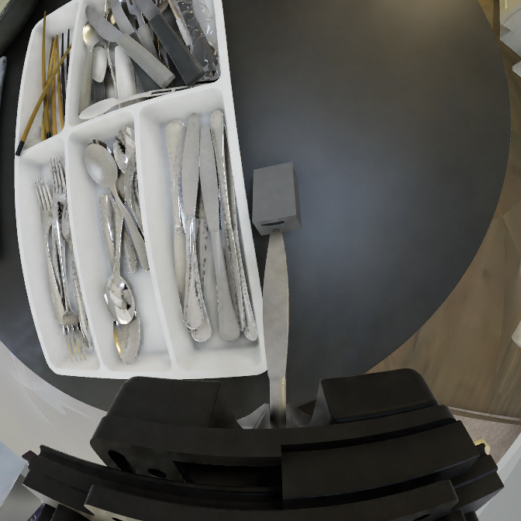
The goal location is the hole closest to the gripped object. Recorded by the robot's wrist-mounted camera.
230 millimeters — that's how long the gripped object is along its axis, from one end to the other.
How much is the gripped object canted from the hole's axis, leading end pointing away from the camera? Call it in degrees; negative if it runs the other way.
+8
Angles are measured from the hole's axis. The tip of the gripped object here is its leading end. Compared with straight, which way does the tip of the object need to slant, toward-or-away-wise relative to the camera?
Toward the camera
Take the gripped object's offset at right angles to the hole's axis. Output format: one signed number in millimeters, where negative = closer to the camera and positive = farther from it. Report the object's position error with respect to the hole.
2.7
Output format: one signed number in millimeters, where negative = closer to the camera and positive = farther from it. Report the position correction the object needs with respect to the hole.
-2.7
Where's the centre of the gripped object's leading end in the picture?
[275, 228]
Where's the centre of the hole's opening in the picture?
[273, 223]
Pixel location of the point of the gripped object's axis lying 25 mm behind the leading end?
[276, 254]
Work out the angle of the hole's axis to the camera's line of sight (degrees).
58
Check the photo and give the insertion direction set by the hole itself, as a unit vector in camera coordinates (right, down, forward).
[-0.02, -0.89, 0.46]
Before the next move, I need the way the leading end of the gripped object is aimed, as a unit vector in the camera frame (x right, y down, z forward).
[-0.01, -0.81, 0.58]
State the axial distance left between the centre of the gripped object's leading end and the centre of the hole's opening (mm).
2.3
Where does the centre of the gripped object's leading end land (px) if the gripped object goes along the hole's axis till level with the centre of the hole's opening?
[275, 225]
